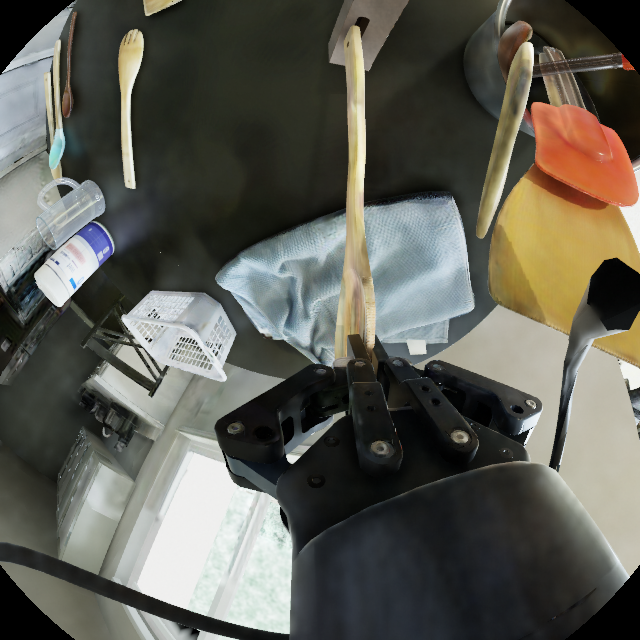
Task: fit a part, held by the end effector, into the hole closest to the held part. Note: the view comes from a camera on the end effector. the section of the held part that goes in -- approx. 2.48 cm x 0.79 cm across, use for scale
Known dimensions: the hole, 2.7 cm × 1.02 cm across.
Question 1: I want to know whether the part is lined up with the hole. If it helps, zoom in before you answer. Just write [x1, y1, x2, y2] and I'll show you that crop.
[280, 0, 400, 120]
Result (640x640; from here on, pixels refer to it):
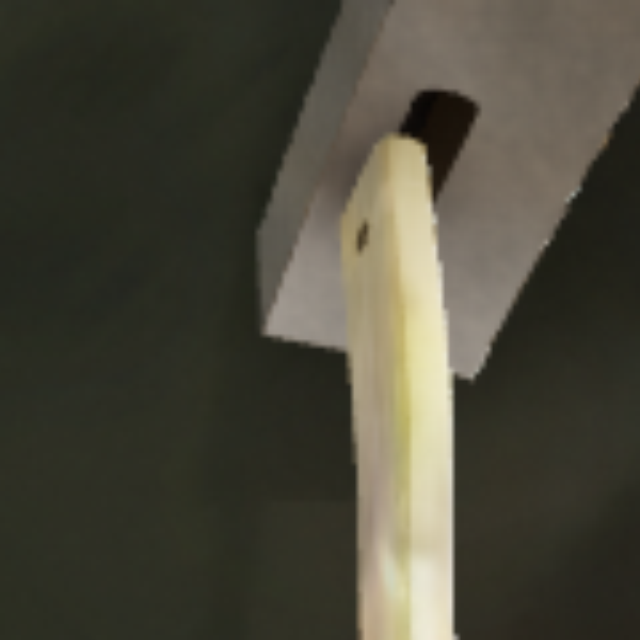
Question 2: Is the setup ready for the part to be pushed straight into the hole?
No. Swing the part's tail end 3 degrees to the right and 9 degrees nearer to the camera, pivoting on its leading end. Move the part 7.2 mm to the right and 3.4 mm nearer to the camera. Then push it straight in.
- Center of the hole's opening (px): (424, 152)
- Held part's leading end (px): (381, 178)
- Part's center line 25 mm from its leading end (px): (386, 271)
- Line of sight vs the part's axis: 40 degrees
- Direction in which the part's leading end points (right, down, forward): [0.02, -0.99, -0.16]
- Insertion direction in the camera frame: [0.00, -1.00, 0.00]
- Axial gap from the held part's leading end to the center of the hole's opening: 2.6 mm
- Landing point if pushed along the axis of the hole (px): (380, 171)
